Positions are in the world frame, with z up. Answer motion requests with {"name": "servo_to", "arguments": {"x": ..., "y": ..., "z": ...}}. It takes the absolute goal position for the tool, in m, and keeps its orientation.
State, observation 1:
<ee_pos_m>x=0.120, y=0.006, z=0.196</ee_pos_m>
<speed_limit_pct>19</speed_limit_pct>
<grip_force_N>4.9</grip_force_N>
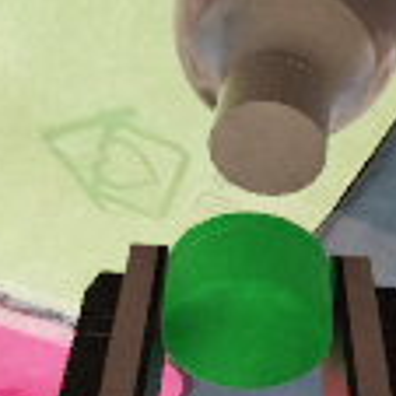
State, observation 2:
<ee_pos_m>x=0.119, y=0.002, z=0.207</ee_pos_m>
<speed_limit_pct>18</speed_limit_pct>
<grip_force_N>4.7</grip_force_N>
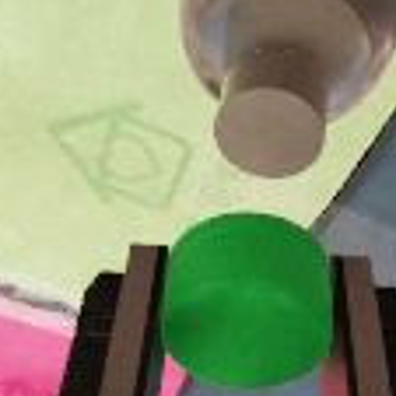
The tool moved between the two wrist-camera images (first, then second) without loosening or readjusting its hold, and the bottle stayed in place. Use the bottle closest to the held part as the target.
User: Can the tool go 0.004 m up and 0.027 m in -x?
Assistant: {"name": "servo_to", "arguments": {"x": 0.092, "y": 0.002, "z": 0.211}}
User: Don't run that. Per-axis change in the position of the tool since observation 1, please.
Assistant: x=-0.001, y=-0.004, z=0.011
